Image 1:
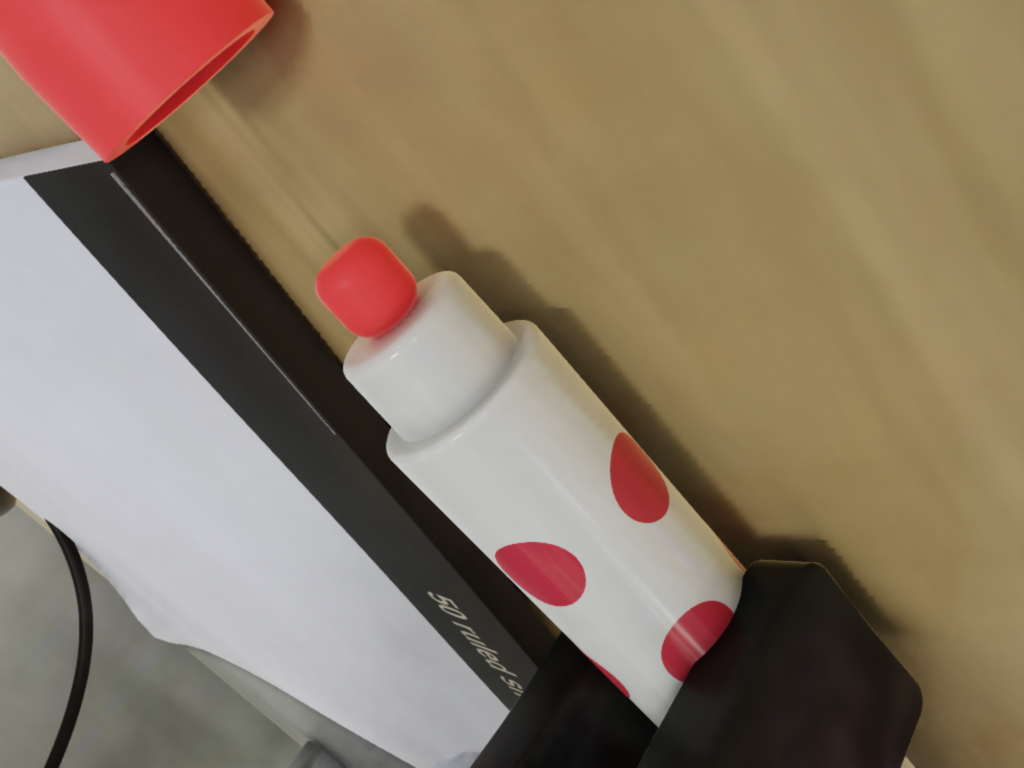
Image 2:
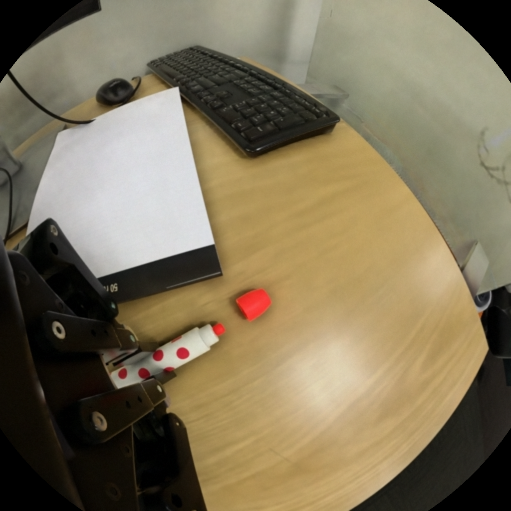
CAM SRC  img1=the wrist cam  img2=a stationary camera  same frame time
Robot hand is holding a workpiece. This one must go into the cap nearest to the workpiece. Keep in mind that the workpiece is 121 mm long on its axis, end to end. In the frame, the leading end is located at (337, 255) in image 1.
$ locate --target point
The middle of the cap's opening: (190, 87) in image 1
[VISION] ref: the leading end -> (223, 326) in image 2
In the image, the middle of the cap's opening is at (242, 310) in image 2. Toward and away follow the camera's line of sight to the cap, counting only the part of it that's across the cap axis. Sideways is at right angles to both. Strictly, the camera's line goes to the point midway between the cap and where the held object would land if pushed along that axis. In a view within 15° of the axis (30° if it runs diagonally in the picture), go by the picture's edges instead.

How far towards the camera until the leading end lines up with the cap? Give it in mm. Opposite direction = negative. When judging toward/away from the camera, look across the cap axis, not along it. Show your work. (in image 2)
Image 2: leading end at (223, 326), cap at (242, 310)
Image 1: leading end at (337, 255), cap at (190, 87)
Let g be the gap along the axis, d the offset away from image 2's camera, and s the offset downward in image 2
s ≈ 2.4 mm
In image 2 it looks 16.2 mm out along the axis: 1.0 g + 0.09 d = 16.2
In image 1 it looks -0.5 mm across the axis (right is positive): 0.86 d + 0.52 s = -0.5
Solving: g = 16.4 mm, d = -2.0 mm
Final answer: -2.0
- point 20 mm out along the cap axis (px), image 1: (366, 278)
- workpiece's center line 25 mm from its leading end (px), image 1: (529, 463)
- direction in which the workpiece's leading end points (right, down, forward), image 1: [-0.62, -0.70, -0.35]
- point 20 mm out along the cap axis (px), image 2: (217, 326)
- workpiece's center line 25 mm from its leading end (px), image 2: (190, 345)
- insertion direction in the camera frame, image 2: [0.84, -0.48, 0.27]
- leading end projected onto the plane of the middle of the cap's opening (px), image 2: (245, 313)
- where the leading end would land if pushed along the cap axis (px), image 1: (183, 90)
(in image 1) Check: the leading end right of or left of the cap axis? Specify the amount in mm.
0.5 mm left
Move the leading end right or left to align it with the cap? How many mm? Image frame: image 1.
0.5 mm right
